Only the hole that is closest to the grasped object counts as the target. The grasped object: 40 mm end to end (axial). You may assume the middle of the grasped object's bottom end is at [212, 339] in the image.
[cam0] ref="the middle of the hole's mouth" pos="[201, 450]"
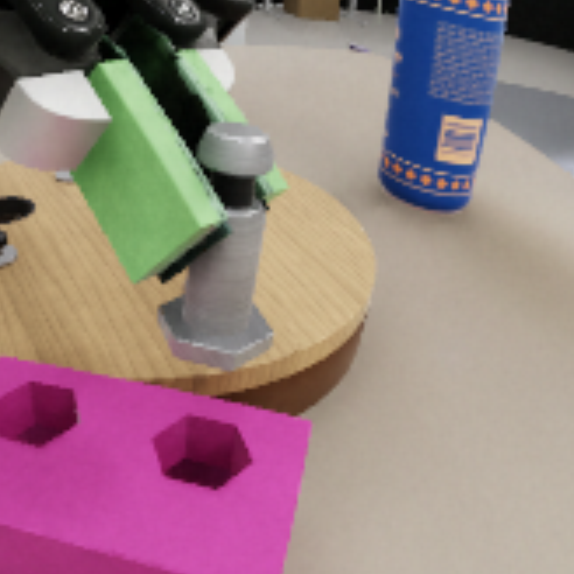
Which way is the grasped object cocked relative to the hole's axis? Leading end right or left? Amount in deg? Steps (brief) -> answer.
Leading end at [212, 339]
30 mm back along its center line: [232, 189]
If it were straight, that would be at [222, 190]
The difference has a component of 10.1 px right
At about 6.27 px/mm, that's 10.1 / 6.27 = 1.6 mm
Its top leans asin(1.6 / 30) = 3° that way, so its leading end points left
Answer: left, 3°

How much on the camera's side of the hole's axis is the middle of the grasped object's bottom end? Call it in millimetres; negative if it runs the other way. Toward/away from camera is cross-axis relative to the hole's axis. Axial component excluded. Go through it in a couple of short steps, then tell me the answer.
Leading end at [212, 339], hole at [201, 450]
Gap along the axis ≈ 29.7 mm
Pushed straight in, it lands at [202, 450]
Its miss has a component of 0.5 px towards the camera
Scale that way ≈ 3.34 px/mm
Offset = 0.5 / 3.34 = 0.1 mm
Answer: 0.1
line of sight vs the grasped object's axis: 56°
